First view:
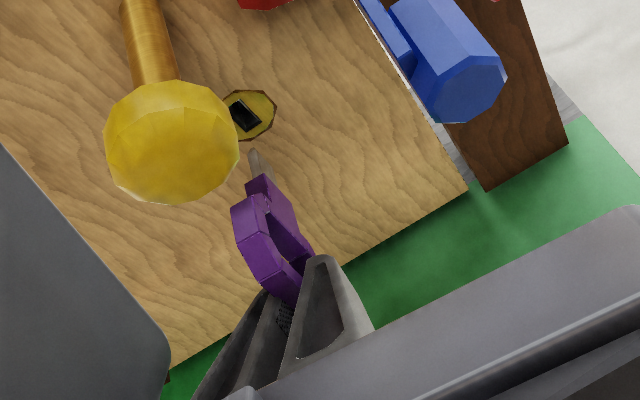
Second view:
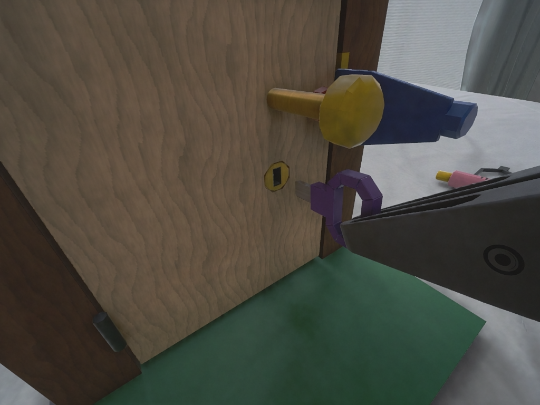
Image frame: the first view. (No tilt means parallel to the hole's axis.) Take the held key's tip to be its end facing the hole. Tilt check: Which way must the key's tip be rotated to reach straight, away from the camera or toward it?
The tip must be rotated 6° toward the camera.
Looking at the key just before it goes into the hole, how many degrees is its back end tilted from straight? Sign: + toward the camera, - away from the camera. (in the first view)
+6°
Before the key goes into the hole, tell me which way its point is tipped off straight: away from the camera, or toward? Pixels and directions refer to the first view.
Away
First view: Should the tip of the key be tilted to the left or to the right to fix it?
The tip should be tilted to the left.
